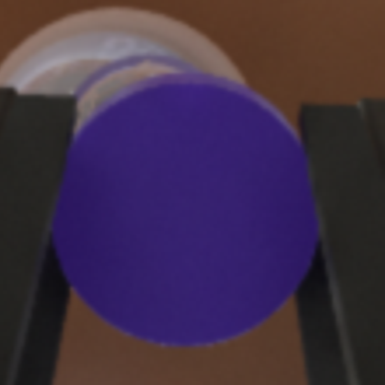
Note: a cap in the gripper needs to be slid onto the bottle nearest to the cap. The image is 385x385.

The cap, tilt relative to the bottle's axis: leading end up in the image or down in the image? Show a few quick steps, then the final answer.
Leading end at (186, 199)
10 mm back along its center line: (186, 215)
If it were straight, that would be at (199, 202)
The difference has a component of 13.6 px down in the image
At about 8.47 px/mm, that's 13.6 / 8.47 = 1.6 mm
Its back end leans asin(1.6 / 10) = 9° that way, so its leading end points up in the image
Answer: up

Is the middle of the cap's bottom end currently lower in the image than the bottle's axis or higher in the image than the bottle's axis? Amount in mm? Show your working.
Leading end at (186, 199), bottle at (156, 144)
Gap along the axis ≈ 34.1 mm
Pushed straight on, it lands at (154, 193)
Its miss has a component of 48.5 px down in the image
Scale that way ≈ 6.23 px/mm
Offset = 48.5 / 6.23 = 7.8 mm
Answer: lower, 7.8 mm

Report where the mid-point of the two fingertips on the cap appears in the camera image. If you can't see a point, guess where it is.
(186, 177)

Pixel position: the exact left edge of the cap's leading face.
(57, 196)

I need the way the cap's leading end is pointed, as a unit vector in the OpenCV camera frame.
[-0.06, -0.11, 0.99]

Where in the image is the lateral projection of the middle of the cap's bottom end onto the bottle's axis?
(188, 138)

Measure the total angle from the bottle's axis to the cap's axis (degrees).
13°
